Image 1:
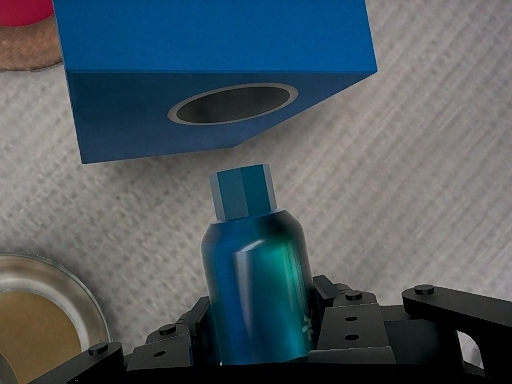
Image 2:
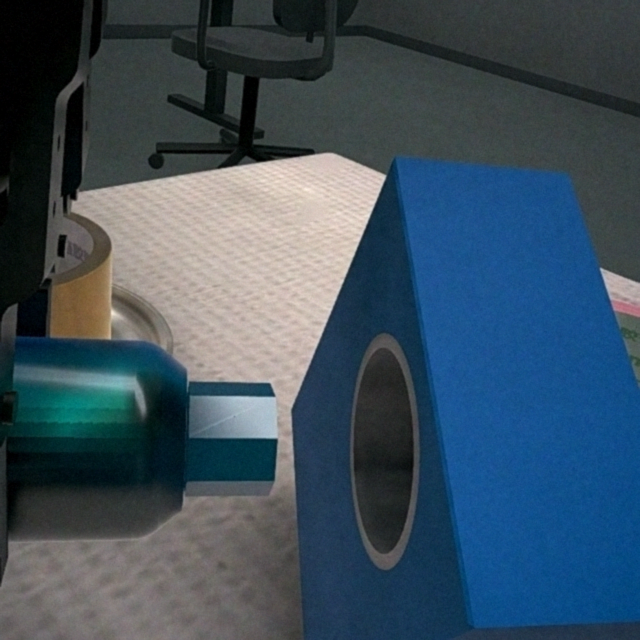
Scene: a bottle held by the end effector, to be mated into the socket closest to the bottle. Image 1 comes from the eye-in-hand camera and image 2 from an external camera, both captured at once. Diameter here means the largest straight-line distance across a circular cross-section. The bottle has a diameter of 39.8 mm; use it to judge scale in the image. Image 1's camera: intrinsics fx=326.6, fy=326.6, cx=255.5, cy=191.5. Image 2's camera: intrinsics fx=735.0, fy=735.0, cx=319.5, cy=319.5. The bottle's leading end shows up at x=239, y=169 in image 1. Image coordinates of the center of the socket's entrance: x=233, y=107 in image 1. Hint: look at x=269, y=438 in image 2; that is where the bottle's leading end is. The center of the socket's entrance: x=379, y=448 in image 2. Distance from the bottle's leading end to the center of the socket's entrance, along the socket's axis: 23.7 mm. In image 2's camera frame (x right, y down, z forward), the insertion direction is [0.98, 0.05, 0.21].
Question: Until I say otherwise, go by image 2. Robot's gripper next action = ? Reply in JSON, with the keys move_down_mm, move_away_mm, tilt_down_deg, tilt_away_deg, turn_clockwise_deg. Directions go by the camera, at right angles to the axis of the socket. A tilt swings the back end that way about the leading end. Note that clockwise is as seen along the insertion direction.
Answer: {"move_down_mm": 1.7, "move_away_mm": -1.7, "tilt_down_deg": 0, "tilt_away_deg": 0, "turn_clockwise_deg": 0}
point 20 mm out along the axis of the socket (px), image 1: x=243, y=159
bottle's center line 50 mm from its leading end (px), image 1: x=263, y=298
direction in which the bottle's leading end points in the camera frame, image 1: [-0.18, -0.98, -0.01]
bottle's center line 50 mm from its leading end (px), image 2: x=17, y=437
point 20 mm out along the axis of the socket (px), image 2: x=288, y=447
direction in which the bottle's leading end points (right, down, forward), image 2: [0.98, 0.04, 0.21]
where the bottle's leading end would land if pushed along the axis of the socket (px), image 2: x=377, y=440
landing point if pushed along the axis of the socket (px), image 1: x=227, y=108
